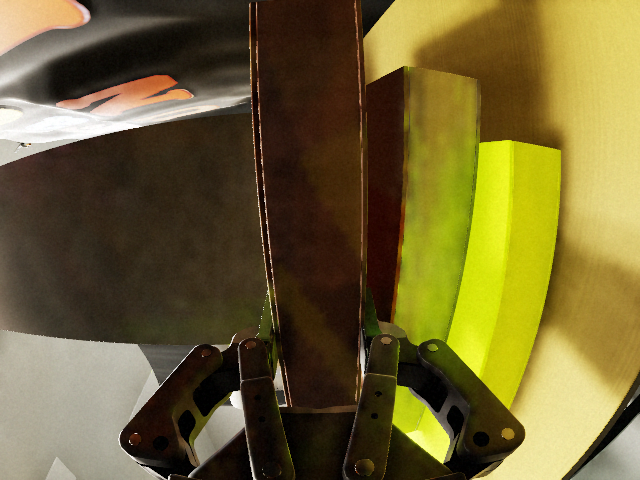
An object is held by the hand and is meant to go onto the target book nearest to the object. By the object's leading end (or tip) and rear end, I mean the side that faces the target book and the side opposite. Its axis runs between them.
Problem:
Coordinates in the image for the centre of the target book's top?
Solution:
[351, 257]
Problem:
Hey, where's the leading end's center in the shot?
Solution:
[339, 255]
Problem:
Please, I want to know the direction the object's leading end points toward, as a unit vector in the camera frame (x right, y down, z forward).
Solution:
[1.00, -0.06, 0.06]
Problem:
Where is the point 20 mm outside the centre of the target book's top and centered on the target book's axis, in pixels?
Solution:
[325, 258]
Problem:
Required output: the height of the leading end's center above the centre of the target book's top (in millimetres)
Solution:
11.8 mm
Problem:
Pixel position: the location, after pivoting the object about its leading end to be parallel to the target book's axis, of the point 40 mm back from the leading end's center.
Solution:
[282, 258]
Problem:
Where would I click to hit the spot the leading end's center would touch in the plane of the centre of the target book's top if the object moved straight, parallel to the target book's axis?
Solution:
[355, 253]
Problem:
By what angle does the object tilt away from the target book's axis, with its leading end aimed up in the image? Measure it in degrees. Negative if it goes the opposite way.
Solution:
-0.3
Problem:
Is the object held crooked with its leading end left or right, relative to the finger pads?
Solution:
right
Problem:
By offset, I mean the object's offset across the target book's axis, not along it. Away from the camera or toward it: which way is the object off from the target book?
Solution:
toward
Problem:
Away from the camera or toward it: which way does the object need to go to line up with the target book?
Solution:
away
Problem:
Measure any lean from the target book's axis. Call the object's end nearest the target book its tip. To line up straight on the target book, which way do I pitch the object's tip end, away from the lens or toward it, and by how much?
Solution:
Away from the lens, 4.0°
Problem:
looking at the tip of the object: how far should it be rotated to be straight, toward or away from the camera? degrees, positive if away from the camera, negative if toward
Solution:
+4.0°
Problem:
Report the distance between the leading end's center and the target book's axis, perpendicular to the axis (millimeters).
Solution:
12.6 mm
